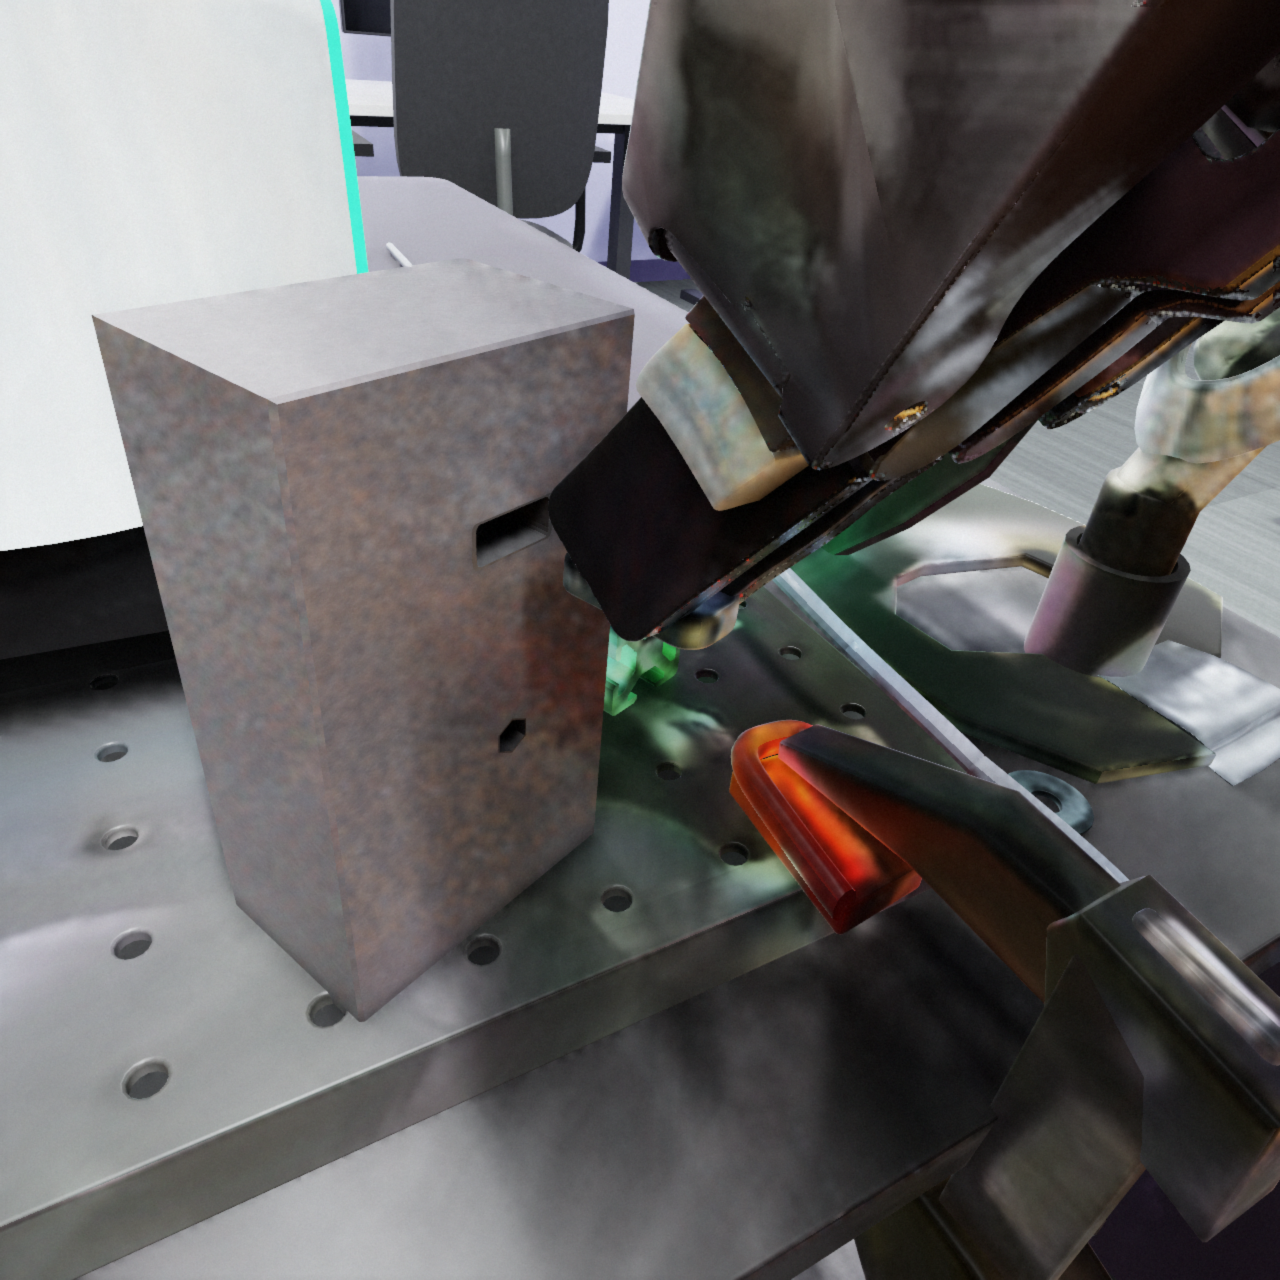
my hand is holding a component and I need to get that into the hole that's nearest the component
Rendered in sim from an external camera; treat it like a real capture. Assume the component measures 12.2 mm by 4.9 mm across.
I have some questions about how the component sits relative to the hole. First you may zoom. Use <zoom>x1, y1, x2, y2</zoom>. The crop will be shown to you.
<zoom>430, 330, 850, 750</zoom>
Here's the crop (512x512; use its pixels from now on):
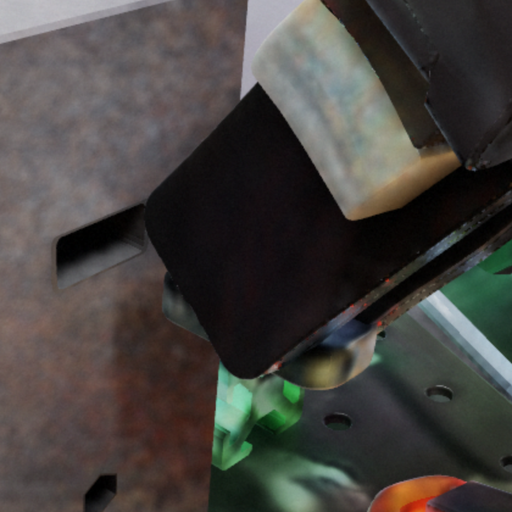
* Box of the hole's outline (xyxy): [56, 201, 145, 291]
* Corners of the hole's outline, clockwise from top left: (56, 239), (145, 201), (144, 251), (56, 291)
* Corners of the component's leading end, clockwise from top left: (154, 270), (216, 244), (213, 282), (151, 310)
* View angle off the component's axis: 55 degrees
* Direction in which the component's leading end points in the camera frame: [-0.77, -0.40, 0.49]
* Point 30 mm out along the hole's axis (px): (323, 353)
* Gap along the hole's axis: 6 mm
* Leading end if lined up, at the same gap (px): (139, 263)
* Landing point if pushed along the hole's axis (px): (149, 259)
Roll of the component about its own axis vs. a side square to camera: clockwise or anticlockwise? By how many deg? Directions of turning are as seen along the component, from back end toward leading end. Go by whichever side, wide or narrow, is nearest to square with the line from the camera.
34 degrees anticlockwise
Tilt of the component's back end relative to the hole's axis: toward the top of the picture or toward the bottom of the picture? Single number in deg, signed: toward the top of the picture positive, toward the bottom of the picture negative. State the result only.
0
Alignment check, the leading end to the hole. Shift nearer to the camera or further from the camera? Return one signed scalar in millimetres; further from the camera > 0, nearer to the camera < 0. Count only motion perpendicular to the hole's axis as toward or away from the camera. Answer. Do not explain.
-9
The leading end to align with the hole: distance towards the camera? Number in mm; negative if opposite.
9
